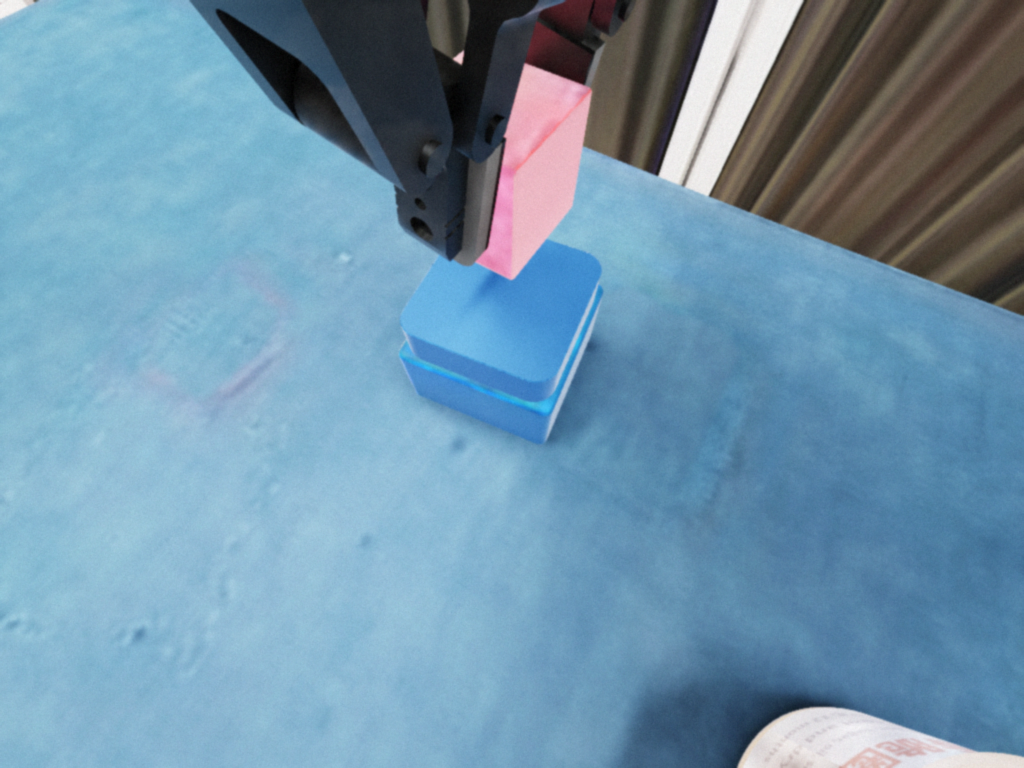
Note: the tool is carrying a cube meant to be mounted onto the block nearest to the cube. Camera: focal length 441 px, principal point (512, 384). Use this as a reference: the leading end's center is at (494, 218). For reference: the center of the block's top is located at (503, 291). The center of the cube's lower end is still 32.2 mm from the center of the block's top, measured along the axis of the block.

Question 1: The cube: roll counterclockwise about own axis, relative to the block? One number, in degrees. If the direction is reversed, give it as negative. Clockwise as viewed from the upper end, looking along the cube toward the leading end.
-9
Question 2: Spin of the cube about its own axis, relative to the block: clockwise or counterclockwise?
clockwise
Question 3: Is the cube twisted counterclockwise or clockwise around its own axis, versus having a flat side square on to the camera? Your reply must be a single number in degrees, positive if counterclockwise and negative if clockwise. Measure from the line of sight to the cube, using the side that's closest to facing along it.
-34
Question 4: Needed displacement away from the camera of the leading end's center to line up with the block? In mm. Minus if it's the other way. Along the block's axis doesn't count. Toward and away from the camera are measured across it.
-2.7
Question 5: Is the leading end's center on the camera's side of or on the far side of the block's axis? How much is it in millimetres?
2.7 mm to the far side
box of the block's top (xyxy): [389, 211, 608, 390]
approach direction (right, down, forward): [0.00, 0.43, 0.90]
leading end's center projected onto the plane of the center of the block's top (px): (497, 285)
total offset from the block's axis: 3.5 mm
